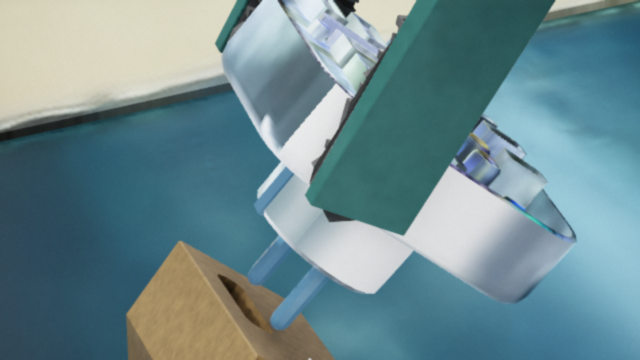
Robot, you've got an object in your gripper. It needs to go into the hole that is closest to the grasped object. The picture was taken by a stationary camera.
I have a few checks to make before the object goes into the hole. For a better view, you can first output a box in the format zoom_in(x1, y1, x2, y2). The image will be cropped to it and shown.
zoom_in(140, 150, 350, 360)
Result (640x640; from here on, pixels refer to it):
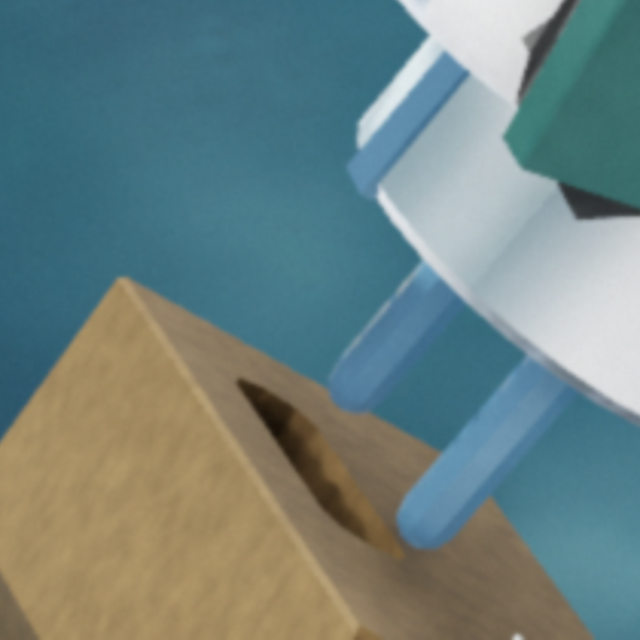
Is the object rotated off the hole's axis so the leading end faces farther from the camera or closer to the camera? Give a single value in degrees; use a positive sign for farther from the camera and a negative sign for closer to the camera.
4
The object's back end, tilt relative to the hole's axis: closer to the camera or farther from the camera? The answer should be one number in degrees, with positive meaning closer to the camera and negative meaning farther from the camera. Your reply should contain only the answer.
4
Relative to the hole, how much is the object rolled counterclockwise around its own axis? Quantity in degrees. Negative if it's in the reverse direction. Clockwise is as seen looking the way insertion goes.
2
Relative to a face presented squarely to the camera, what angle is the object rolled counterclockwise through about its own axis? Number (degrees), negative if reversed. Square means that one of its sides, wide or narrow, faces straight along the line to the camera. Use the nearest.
34
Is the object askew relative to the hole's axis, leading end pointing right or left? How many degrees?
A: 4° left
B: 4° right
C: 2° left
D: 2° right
A
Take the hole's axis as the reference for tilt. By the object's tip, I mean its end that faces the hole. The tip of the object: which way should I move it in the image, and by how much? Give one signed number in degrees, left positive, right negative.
-4°
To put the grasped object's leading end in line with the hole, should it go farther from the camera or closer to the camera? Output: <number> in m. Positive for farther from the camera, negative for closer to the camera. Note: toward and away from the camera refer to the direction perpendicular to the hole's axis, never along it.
0.0074
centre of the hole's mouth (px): (319, 467)
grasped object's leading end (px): (374, 470)
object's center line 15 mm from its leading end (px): (499, 325)
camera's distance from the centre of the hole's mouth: 57.6 cm
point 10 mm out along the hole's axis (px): (394, 363)
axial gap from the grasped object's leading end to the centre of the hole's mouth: 0.0039 m
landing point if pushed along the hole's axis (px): (345, 511)
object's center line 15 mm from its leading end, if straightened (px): (488, 313)
